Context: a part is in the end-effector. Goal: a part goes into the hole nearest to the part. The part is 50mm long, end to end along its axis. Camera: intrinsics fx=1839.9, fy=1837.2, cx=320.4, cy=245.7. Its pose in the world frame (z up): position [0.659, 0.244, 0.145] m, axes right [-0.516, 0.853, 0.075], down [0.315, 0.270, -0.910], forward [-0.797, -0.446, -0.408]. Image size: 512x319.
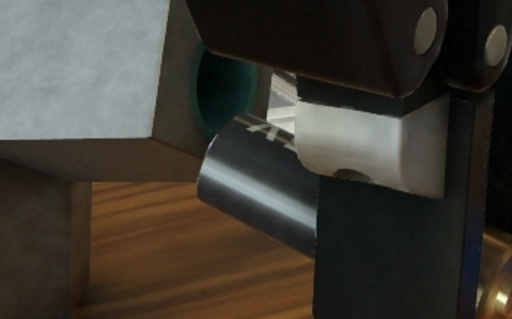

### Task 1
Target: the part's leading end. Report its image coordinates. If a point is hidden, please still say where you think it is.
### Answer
[222, 156]

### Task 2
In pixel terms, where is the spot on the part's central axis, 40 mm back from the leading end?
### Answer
[455, 267]

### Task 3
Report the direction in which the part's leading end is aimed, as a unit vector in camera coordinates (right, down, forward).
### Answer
[-0.83, -0.41, 0.39]

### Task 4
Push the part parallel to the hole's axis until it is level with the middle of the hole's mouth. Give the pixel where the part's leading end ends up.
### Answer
[194, 156]

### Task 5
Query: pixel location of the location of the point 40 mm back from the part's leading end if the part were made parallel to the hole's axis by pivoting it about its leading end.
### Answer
[463, 153]

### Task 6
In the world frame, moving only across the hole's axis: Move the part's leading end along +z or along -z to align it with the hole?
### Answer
+z

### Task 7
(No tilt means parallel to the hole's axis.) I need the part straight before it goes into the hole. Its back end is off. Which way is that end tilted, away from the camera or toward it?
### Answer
Away from the camera.

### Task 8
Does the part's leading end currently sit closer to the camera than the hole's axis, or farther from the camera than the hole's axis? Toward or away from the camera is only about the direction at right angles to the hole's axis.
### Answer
Closer

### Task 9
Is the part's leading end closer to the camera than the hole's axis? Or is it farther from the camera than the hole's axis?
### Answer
Closer

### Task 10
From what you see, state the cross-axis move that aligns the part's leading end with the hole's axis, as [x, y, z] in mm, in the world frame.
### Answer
[-10.8, -2.4, 8.6]

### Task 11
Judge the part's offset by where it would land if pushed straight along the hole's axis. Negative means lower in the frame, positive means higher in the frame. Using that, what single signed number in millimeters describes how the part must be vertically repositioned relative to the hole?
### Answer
+11 mm

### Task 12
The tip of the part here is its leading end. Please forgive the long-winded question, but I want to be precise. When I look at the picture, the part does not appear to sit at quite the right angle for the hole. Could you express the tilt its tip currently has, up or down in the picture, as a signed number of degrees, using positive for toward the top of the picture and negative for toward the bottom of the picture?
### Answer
+23°

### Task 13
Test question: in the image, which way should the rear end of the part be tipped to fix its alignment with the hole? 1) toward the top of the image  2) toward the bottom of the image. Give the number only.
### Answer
1

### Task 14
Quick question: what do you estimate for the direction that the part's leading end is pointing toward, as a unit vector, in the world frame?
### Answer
[-0.01, -0.99, 0.15]

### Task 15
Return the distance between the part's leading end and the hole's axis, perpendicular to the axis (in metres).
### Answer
0.014 m
